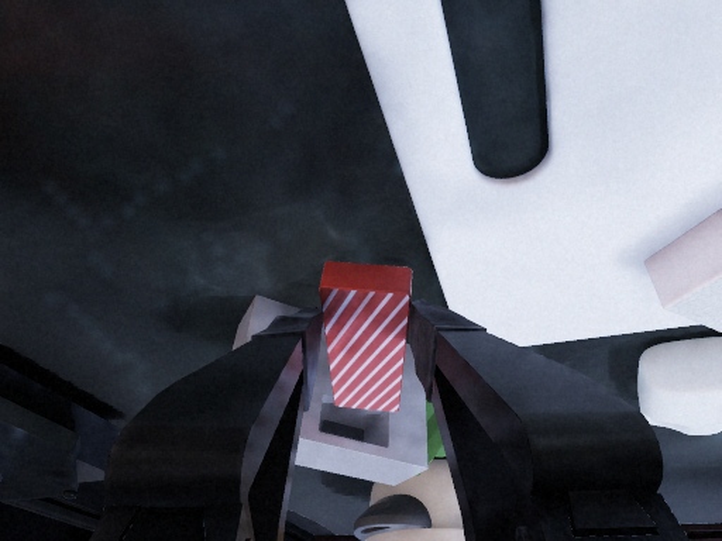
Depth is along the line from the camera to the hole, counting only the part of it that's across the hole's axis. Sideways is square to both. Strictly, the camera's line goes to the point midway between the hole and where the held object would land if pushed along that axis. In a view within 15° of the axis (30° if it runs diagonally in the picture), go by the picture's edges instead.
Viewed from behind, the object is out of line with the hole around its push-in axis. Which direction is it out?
Clockwise
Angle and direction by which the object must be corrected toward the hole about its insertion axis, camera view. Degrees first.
3° counterclockwise
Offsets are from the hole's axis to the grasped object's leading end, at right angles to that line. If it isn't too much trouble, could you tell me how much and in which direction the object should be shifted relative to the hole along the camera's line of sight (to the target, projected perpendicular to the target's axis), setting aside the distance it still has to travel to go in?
4 mm toward the camera
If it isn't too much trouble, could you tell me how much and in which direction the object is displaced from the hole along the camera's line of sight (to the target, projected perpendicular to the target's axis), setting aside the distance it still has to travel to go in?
4 mm away from the camera
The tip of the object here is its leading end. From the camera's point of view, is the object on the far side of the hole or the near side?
The far side
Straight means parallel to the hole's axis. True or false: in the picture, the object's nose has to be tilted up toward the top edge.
True
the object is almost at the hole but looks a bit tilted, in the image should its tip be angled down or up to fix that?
its tip should be angled up.
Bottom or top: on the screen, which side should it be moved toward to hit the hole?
bottom
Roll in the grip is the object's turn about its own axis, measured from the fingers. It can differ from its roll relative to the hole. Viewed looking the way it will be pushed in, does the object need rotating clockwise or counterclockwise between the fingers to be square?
counterclockwise
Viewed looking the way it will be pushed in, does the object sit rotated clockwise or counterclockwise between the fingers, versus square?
clockwise
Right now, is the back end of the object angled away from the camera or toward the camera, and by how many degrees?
Toward the camera, 20 degrees
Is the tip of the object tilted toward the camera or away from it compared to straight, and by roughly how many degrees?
Away from the camera, 20°
